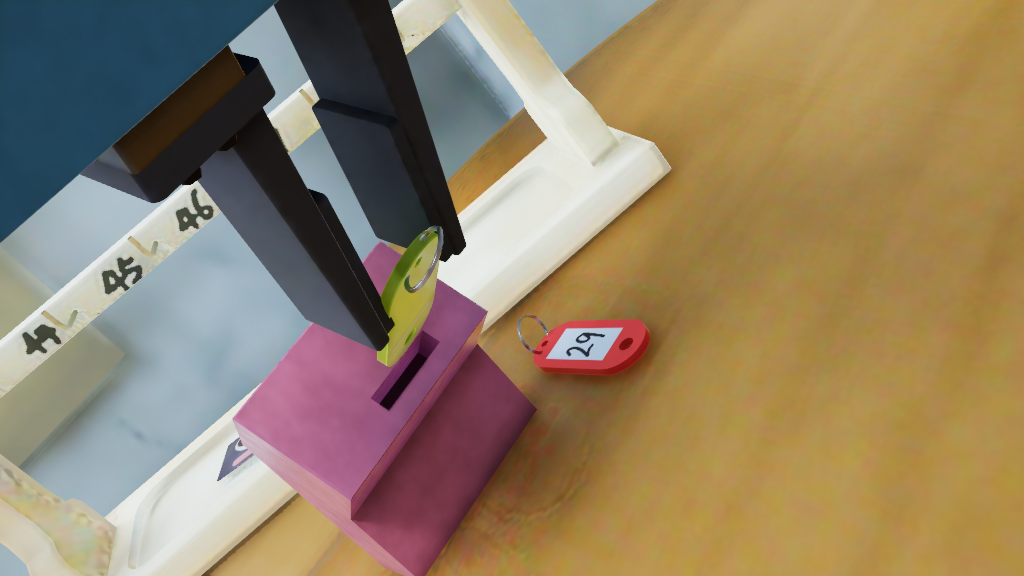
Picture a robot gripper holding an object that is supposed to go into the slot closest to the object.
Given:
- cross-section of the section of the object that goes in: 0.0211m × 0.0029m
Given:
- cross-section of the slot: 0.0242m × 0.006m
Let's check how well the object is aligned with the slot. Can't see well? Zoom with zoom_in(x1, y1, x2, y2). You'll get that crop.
zoom_in(230, 140, 560, 470)
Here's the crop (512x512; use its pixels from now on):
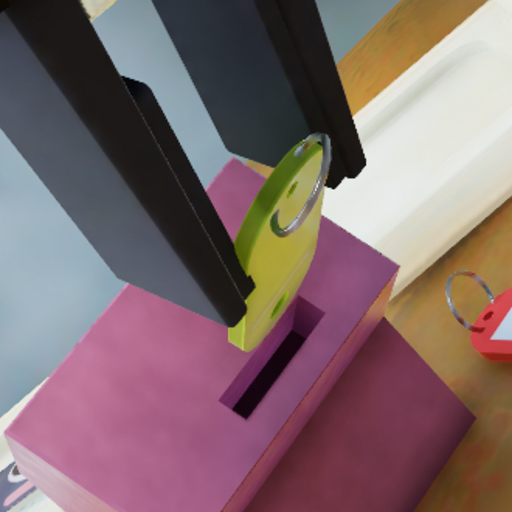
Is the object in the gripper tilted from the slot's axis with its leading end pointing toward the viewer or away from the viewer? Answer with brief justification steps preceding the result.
Leading end at (270, 316)
50 mm back along its center line: (284, 170)
If it were straight, that would be at (289, 183)
The difference has a component of 11.5 px away from the viewer
At about 6.63 px/mm, that's 11.5 / 6.63 = 1.7 mm
Its rear end leans asin(1.7 / 50) = 2° that way, so its leading end points toward the viewer
Answer: Toward
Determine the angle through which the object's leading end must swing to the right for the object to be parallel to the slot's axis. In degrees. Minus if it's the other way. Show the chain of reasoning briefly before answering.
Leading end at (270, 316)
50 mm back along its center line: (284, 170)
If it were straight, that would be at (289, 183)
The difference has a component of 6.6 px to the left
At about 7.47 px/mm, that's 6.6 / 7.47 = 0.9 mm
Its rear end leans asin(0.9 / 50) = 1° that way, so its leading end points to the right
Answer: -1
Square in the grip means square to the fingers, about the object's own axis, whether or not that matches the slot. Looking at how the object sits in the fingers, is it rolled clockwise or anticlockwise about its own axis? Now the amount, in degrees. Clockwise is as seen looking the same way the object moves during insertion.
Anticlockwise, 3°
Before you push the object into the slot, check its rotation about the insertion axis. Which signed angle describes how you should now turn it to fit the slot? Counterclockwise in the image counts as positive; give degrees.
-2°
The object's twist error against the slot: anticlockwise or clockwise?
The twist error is anticlockwise.
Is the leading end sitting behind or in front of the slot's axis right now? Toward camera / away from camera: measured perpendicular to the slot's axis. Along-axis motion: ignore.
Behind
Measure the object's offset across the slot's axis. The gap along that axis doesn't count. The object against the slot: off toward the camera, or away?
away
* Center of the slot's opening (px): (272, 356)
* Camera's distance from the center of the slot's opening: 25.2 cm
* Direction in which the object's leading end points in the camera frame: [-0.14, 0.45, 0.88]
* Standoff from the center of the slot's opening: 15.1 mm
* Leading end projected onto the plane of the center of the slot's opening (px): (265, 347)
